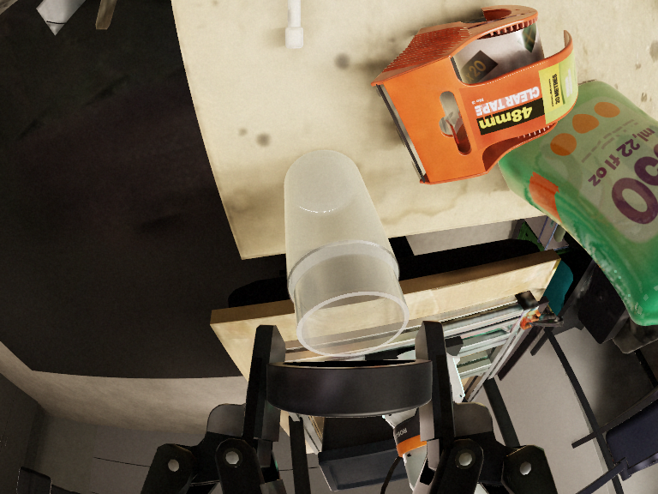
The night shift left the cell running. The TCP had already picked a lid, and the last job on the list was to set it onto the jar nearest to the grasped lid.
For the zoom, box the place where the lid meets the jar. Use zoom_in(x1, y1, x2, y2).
zoom_in(160, 184, 470, 494)
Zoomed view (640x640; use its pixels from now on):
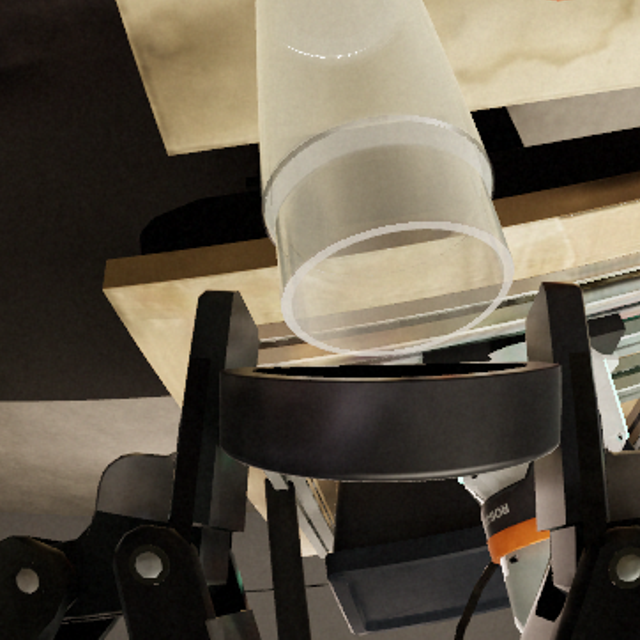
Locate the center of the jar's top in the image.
(400, 298)
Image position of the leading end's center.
(390, 369)
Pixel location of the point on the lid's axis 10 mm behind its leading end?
(390, 434)
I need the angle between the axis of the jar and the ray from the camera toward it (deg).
57.7 degrees
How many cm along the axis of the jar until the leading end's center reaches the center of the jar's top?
1.6 cm
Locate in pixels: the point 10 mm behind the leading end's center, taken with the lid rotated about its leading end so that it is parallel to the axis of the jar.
(401, 429)
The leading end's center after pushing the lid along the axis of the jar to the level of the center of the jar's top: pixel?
(374, 284)
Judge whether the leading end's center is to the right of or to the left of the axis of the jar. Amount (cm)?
Left, 0.4 cm
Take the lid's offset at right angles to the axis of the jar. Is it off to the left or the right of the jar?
left
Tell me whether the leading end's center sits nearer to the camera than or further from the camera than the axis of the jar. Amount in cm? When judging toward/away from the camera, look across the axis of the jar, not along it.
Nearer, 0.6 cm
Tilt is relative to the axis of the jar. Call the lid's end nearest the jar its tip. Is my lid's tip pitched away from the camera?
No.
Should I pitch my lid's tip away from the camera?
Yes.
